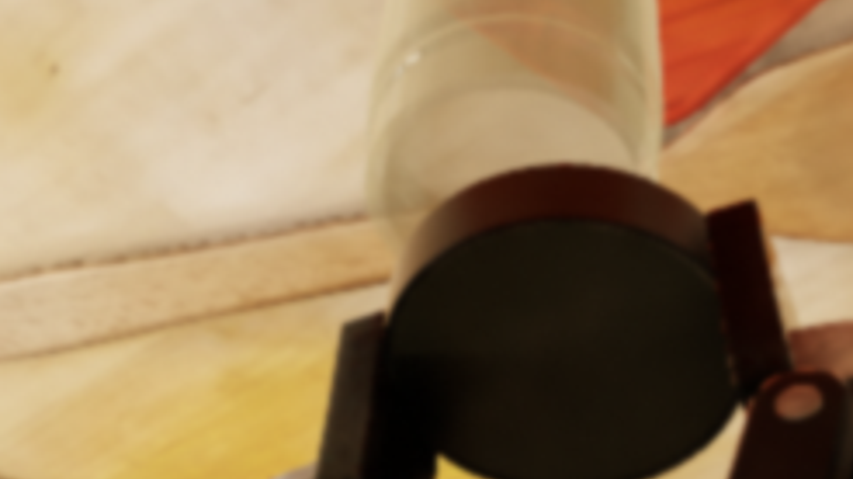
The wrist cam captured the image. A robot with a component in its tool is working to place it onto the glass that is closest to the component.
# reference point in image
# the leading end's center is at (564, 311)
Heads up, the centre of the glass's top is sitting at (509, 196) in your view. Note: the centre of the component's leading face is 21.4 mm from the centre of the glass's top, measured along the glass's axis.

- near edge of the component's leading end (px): (572, 162)
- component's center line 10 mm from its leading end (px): (563, 357)
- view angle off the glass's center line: 39 deg
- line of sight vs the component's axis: 39 deg
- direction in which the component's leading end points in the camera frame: [0.09, -0.66, 0.75]
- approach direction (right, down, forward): [0.09, -0.71, 0.70]
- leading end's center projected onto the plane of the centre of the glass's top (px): (566, 215)
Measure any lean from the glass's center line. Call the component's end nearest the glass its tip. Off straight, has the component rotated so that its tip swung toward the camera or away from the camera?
Away from the camera
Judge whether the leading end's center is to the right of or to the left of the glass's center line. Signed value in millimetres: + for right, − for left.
+8.7
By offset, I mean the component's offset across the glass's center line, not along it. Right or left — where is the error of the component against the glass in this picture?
Right
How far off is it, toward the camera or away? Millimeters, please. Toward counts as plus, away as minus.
-3.4 mm
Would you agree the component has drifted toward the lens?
No
